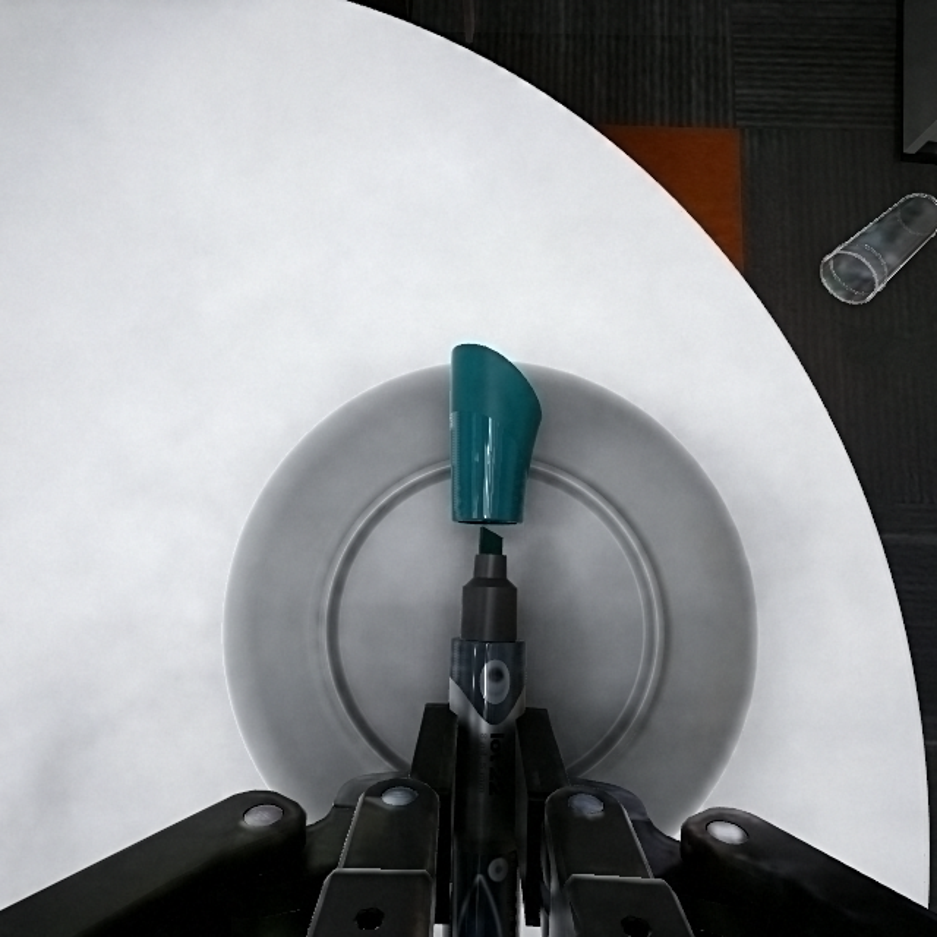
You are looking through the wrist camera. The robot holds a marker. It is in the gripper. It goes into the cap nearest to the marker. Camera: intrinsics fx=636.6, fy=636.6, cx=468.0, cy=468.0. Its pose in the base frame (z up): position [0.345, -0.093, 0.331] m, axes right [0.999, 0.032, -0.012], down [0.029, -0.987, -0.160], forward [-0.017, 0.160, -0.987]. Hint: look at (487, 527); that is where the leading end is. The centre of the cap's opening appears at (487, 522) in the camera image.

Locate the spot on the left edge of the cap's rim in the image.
(457, 521)
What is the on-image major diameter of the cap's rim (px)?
60
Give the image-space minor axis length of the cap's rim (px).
4
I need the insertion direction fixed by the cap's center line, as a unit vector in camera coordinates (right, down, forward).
[0.03, -0.99, 0.14]
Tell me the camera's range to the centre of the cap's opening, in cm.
14.6 cm
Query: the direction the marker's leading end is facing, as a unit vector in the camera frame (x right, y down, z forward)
[0.03, -0.98, 0.19]
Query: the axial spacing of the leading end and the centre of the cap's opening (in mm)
1
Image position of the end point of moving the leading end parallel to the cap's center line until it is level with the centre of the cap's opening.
(488, 522)
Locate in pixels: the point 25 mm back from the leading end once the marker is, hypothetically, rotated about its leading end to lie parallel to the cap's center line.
(484, 642)
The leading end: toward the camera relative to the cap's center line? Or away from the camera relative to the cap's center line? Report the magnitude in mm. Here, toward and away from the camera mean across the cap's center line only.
Unclear from this view: probably between 22 mm toward and 1 mm away. I'd look again from closer, or from another side.
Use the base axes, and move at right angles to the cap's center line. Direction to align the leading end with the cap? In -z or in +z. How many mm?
Can't tell exactly from this view: probably between 10 mm -z and 13 mm +z. A closer look or another angle would help.
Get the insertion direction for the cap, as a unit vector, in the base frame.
[0.00, 1.00, 0.02]
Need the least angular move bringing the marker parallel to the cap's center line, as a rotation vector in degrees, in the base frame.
[3, 0, 0]
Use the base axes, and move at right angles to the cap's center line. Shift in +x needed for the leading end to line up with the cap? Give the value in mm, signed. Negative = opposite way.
0
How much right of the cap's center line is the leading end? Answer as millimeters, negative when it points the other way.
0
